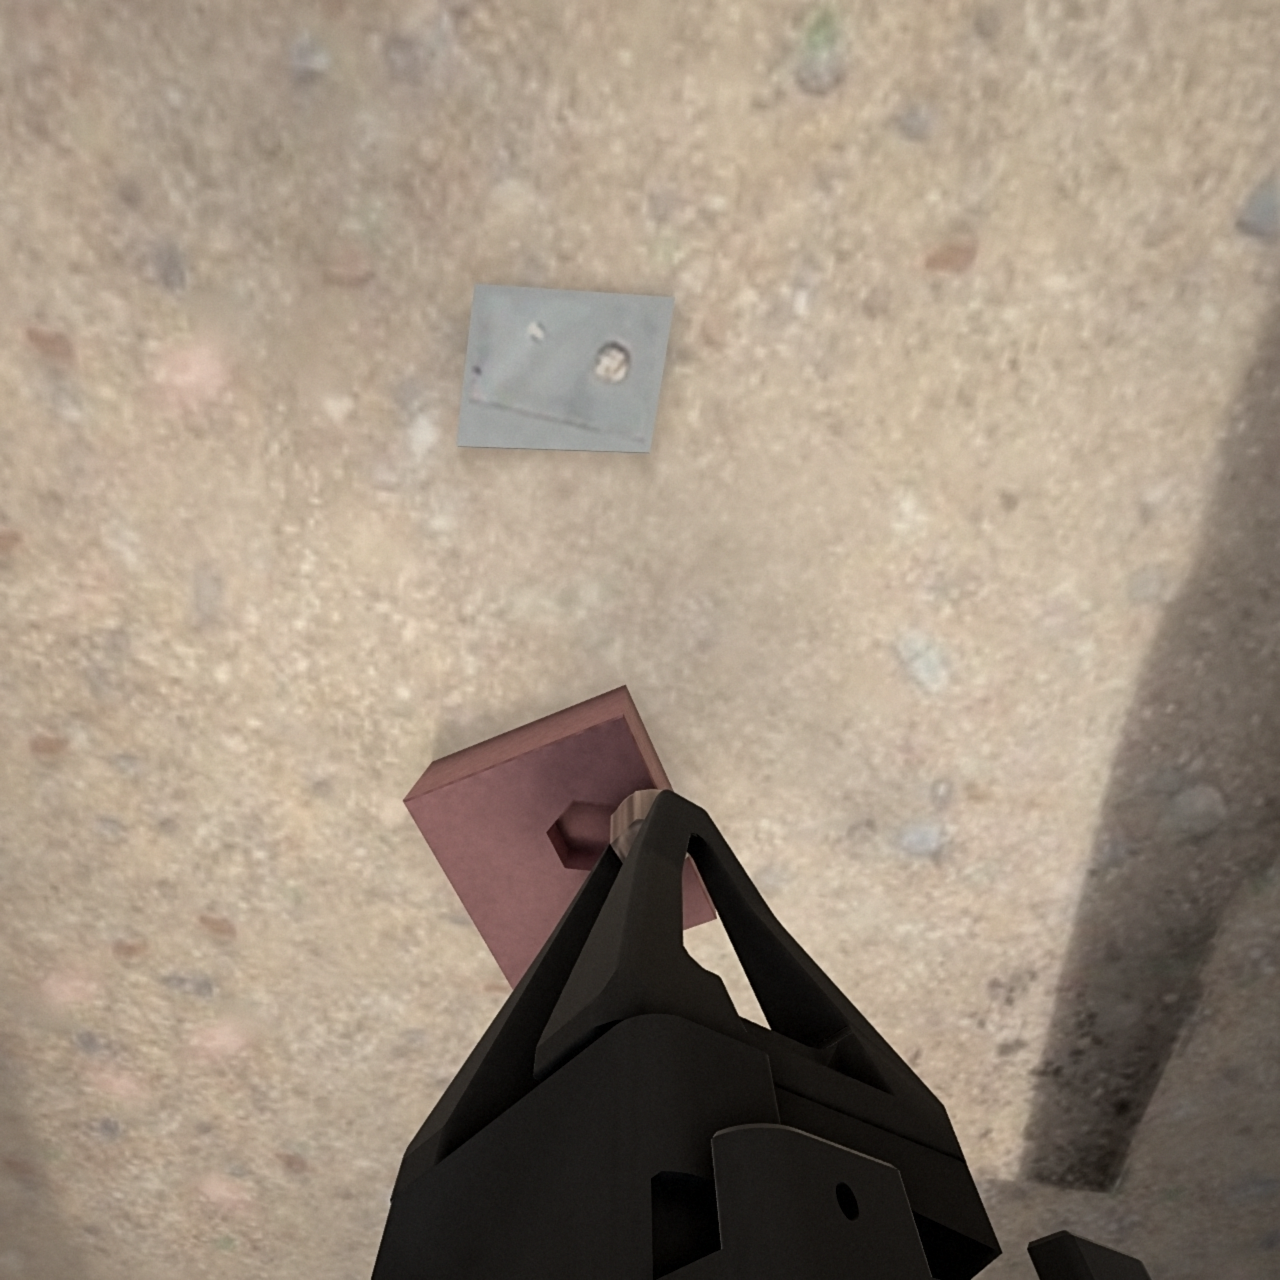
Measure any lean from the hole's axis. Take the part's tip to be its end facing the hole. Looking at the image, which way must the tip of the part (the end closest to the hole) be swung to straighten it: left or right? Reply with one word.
right

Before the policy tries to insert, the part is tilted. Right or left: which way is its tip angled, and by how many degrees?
Left, 3 degrees

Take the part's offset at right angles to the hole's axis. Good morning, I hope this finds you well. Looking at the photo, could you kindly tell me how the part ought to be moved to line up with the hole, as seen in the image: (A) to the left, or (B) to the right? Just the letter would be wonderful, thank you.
A

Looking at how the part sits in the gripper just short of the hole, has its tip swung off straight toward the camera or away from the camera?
Its tip has swung 15° toward the camera.

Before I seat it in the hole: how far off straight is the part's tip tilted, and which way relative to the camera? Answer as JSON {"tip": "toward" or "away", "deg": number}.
{"tip": "toward", "deg": 15}

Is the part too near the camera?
Yes

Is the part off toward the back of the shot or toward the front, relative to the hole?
Toward the front
